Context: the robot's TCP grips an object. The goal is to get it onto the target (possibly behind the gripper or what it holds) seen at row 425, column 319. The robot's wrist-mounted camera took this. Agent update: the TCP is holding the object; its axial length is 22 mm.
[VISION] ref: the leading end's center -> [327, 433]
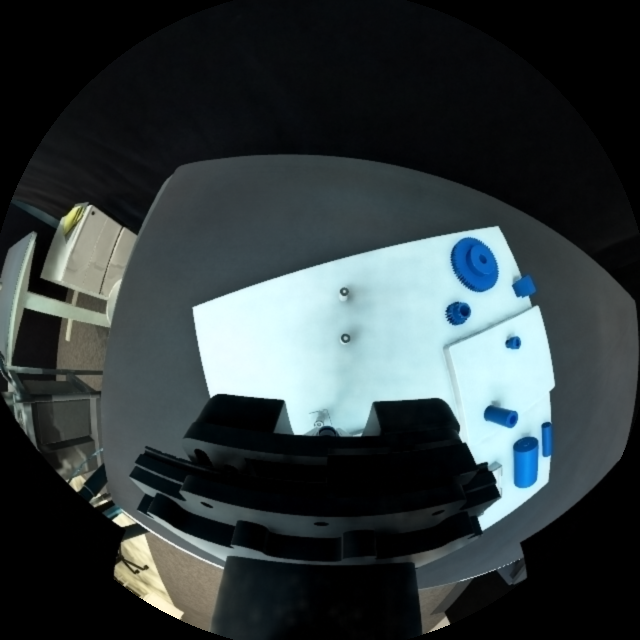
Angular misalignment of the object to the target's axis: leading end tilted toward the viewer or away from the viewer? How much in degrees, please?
Unclear from this view: somewhere between 41 deg toward and 5 deg away. A closer look or another angle would help.
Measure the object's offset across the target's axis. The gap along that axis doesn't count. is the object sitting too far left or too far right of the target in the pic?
too far right
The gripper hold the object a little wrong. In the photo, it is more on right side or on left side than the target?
Right side
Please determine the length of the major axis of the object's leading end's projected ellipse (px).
20
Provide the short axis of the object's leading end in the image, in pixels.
17
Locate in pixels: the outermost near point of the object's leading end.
[328, 425]
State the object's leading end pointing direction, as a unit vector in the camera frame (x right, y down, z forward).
[0.06, 0.02, 1.00]
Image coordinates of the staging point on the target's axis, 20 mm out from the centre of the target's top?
[317, 432]
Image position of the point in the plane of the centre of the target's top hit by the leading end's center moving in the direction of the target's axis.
[327, 426]
